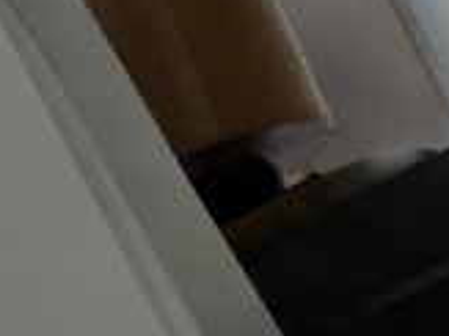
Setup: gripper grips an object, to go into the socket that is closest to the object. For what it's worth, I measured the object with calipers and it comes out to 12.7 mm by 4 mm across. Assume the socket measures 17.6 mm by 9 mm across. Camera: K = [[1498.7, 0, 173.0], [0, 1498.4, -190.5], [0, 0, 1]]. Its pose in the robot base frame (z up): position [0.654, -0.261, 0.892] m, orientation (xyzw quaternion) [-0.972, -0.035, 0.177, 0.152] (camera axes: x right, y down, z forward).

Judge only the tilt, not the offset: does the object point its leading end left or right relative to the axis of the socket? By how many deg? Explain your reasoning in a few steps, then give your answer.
Leading end at (214, 186)
10 mm back along its center line: (260, 292)
If it were straight, that would be at (258, 293)
The difference has a component of 2.8 px right
At about 11.48 px/mm, that's 2.8 / 11.48 = 0.2 mm
Its back end leans asin(0.2 / 10) = 1° that way, so its leading end points left
Answer: Left, 1 degree

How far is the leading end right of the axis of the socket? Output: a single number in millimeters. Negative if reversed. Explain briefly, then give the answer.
Leading end at (214, 186), socket at (177, 200)
Gap along the axis ≈ 0.6 mm
Pushed straight in, it lands at (211, 180)
Its miss has a component of 39.3 px right
Scale that way ≈ 11.07 px/mm
Offset = 39.3 / 11.07 = 3.6 mm
Answer: +3.6

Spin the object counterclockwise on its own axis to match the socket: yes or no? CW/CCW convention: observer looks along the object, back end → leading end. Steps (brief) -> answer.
Across its leading end, its midline runs from (158, 216) to (271, 155)
Matched to the socket, that would run from (153, 216) to (275, 155)
So it's rolled about 11° counterclockwise
Answer: No

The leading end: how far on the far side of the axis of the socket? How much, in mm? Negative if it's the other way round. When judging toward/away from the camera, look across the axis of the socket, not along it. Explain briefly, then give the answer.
Leading end at (214, 186), socket at (177, 200)
Gap along the axis ≈ 0.6 mm
Pushed straight in, it lands at (211, 180)
Its miss has a component of 4.4 px towards the camera
Scale that way ≈ 2.3 px/mm
Offset = 4.4 / 2.3 = 1.9 mm
Answer: -1.9

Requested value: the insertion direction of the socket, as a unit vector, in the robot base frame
[-0.51, 0.86, 0.00]

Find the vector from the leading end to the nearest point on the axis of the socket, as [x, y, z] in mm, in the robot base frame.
[-3.4, -2.0, -0.9]

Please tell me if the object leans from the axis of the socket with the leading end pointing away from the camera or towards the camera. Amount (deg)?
Towards, 3 degrees

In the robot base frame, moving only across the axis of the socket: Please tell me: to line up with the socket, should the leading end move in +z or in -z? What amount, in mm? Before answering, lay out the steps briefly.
Move right ≈ -3.6 mm, along [0.83, 0.49, -0.26]
Move away from the camera ≈ 1.9 mm, along [-0.23, -0.13, -0.96]
z: -3.6 × -0.26 + 1.9 × -0.96 = -0.9 mm
Answer: -z, 0.9 mm

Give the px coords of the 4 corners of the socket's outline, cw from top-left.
(75, 237), (250, 152), (275, 164), (109, 244)

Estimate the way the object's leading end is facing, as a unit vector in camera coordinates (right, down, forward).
[-0.40, -0.84, 0.38]

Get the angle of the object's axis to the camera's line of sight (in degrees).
81 degrees
